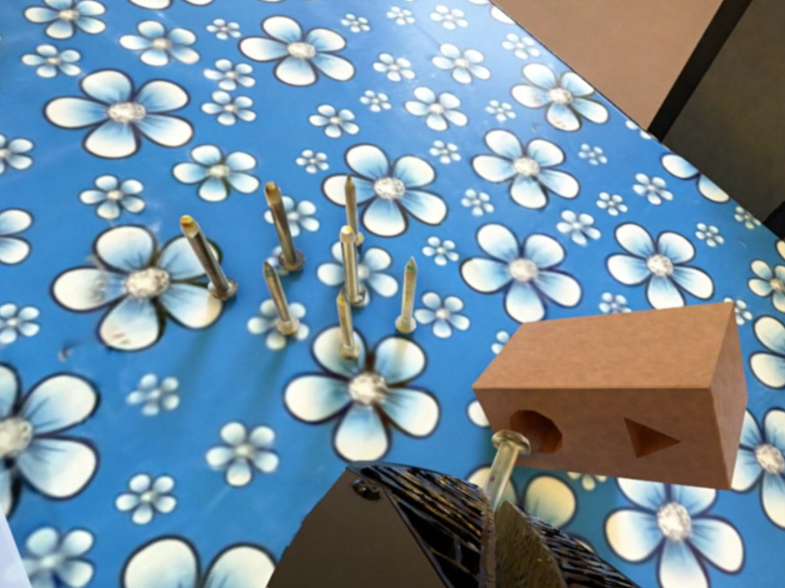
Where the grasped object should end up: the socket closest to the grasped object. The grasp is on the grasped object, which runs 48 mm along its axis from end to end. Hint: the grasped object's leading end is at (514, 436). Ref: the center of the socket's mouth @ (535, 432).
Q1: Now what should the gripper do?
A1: Swing the grasped object's tail end 10 deg to the left and 9 deg nearer to the camera, pivoting on its leading end. Move the grasped object 4.3 mm to the right and 6.0 mm nearer to the camera. Then push it straight in.
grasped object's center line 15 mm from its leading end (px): (496, 483)
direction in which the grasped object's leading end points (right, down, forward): [0.36, -0.76, 0.53]
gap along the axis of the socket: 0.9 mm
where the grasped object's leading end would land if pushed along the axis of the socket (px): (515, 434)
